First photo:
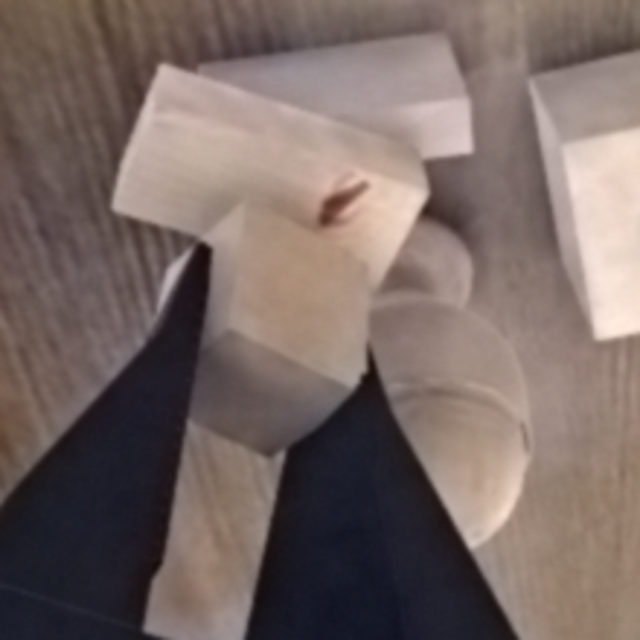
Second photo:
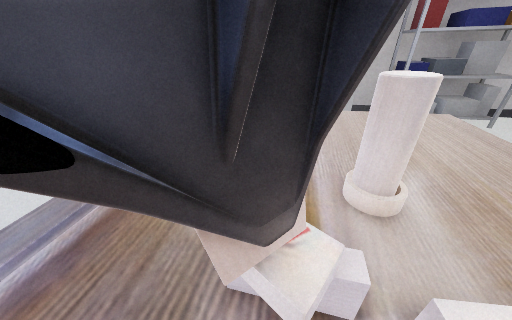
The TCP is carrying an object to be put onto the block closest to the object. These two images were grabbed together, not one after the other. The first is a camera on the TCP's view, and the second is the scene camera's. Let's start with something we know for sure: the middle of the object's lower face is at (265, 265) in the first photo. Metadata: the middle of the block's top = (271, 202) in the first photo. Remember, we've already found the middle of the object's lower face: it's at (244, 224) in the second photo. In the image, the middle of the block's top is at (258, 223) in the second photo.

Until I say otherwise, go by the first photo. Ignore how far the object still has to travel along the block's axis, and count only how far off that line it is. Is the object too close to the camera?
No.

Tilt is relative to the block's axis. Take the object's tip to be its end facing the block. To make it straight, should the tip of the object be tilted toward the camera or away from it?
The tip should be tilted 6° away from the camera.

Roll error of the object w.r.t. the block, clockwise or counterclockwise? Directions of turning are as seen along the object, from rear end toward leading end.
Clockwise

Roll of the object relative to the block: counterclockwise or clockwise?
Clockwise

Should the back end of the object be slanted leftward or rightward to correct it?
It should be slanted rightward.

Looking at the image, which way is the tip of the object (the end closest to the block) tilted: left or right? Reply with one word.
right
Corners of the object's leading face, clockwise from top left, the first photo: (241, 190), (369, 262), (287, 333), (167, 269)
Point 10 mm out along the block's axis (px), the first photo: (272, 234)
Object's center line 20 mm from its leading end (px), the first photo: (253, 347)
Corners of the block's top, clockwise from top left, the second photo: (187, 206), (236, 178), (349, 245), (304, 316)
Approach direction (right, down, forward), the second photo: [0.02, 0.87, 0.50]
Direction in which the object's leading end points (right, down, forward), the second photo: [0.18, 0.83, 0.54]
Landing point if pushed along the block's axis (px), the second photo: (245, 241)
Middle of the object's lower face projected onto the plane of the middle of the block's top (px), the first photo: (265, 237)

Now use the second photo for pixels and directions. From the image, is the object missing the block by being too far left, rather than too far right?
Yes

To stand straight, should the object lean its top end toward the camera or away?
away

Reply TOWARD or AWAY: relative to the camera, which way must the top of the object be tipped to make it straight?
AWAY

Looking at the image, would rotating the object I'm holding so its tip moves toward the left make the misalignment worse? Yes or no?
No

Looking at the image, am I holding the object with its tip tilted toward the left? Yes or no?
No
